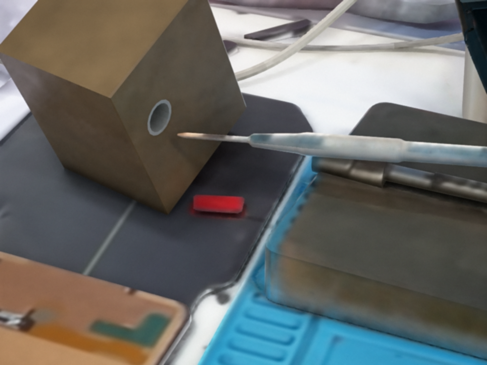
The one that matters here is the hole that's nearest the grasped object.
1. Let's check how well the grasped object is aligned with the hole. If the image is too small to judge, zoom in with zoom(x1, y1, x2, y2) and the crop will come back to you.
zoom(100, 50, 260, 210)
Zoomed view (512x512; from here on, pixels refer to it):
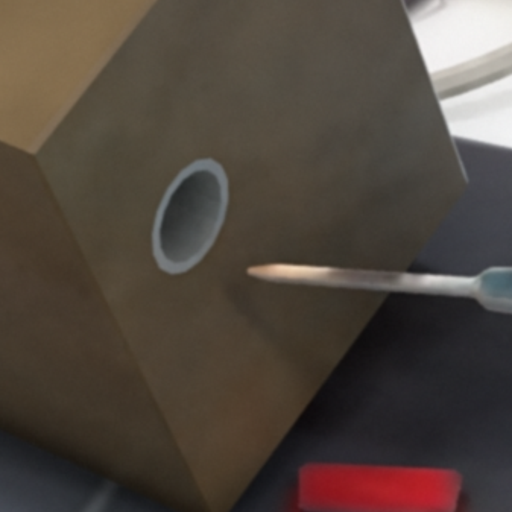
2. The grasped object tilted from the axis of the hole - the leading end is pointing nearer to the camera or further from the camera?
Nearer
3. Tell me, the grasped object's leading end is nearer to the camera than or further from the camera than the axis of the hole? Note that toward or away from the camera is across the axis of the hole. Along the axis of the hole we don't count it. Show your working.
Leading end at (247, 271), hole at (190, 216)
Gap along the axis ≈ 4.0 mm
Pushed straight in, it lands at (215, 257)
Its miss has a component of 39.1 px further from the camera
Scale that way ≈ 5.44 px/mm
Offset = 39.1 / 5.44 = 7.2 mm
=> Further
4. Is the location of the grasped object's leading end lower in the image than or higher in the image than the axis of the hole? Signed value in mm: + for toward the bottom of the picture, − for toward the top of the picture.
2.8
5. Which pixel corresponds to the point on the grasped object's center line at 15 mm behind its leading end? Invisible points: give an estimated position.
(392, 281)
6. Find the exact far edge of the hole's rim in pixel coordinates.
(214, 226)
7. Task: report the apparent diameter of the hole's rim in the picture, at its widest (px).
99
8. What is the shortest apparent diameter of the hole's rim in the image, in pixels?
52
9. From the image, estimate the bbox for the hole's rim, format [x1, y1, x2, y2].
[159, 169, 220, 263]
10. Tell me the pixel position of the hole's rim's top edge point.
(209, 170)
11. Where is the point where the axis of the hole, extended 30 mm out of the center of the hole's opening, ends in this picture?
(442, 321)
